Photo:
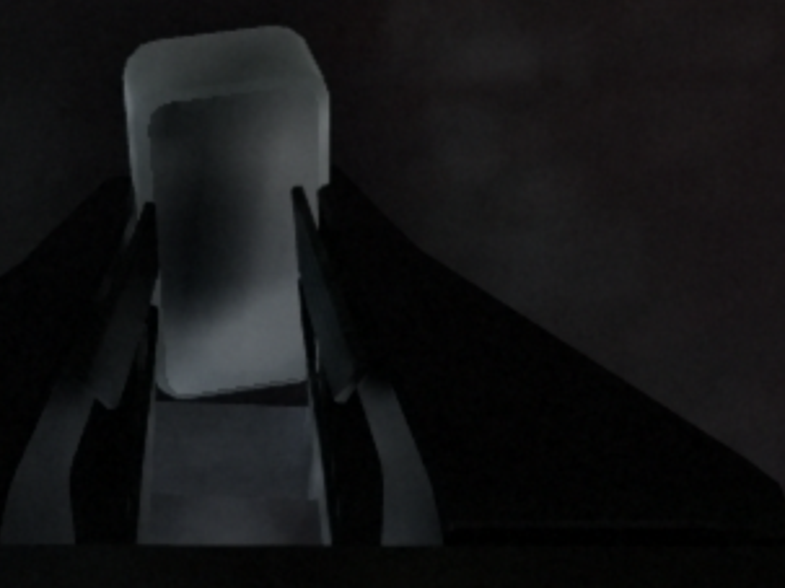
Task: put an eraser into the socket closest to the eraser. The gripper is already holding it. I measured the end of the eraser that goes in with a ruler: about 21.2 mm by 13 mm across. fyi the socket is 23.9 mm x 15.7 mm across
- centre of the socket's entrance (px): [229, 448]
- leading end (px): [234, 359]
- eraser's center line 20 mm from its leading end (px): [228, 224]
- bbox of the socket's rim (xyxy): [131, 400, 326, 500]
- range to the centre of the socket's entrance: 17.6 cm
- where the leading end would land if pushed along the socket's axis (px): [230, 449]
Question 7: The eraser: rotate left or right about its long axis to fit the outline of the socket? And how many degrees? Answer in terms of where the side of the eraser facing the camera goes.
10 deg left
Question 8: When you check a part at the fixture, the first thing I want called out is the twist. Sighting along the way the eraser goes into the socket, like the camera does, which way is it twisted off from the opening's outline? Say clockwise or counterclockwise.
counterclockwise
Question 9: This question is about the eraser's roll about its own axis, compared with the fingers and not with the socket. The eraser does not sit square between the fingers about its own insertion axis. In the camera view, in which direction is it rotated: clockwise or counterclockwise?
Counterclockwise
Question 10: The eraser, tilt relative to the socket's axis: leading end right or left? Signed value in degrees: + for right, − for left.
4
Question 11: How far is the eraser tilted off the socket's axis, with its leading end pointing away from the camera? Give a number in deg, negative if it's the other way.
-1
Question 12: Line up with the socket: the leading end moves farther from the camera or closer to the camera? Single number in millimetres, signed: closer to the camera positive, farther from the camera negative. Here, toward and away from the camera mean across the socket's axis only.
-0.1
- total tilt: 4 deg
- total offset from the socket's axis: 0.2 mm
